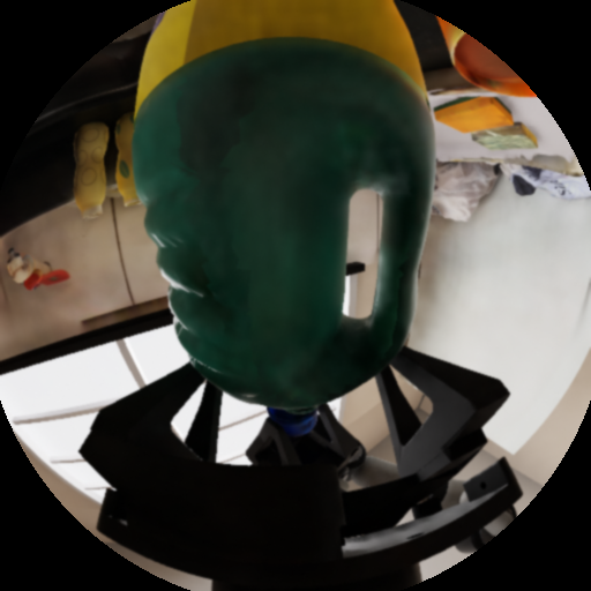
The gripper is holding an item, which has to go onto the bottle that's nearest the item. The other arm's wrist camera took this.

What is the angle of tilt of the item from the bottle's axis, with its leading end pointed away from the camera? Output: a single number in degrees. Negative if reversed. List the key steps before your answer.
Leading end at [291, 401]
20 mm back along its center line: [294, 419]
If it were straight, that would be at [293, 418]
The difference has a component of 0.2 px closer to the camera
At about 1.09 px/mm, that's 0.2 / 1.09 = 0.2 mm
Its rear end leans asin(0.2 / 20) = 1° that way, so its leading end points farther from the camera
Answer: 1

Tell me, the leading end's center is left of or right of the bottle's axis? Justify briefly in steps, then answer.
Leading end at [291, 401], bottle at [299, 397]
Gap along the axis ≈ 10.0 mm
Pushed straight on, it lands at [290, 392]
Its miss has a component of 8.7 px left
Scale that way ≈ 1.63 px/mm
Offset = 8.7 / 1.63 = 5.3 mm
Answer: Left

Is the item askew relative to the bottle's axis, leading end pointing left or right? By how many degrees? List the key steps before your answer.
Leading end at [291, 401]
20 mm back along its center line: [294, 419]
If it were straight, that would be at [293, 418]
The difference has a component of 1.1 px right
At about 1.41 px/mm, that's 1.1 / 1.41 = 0.8 mm
Its rear end leans asin(0.8 / 20) = 2° that way, so its leading end points left
Answer: Left, 2 deg

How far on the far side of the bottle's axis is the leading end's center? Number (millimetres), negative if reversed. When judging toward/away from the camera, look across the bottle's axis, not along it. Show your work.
Leading end at [291, 401], bottle at [299, 397]
Gap along the axis ≈ 10.0 mm
Pushed straight on, it lands at [290, 392]
Its miss has a component of 6.1 px farther from the camera
Scale that way ≈ 1.18 px/mm
Offset = 6.1 / 1.18 = 5.2 mm
Answer: 5.2

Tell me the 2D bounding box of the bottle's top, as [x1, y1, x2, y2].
[277, 381, 322, 414]

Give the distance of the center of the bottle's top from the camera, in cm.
13.5 cm

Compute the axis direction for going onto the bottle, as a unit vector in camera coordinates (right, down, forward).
[-0.06, -0.92, -0.38]
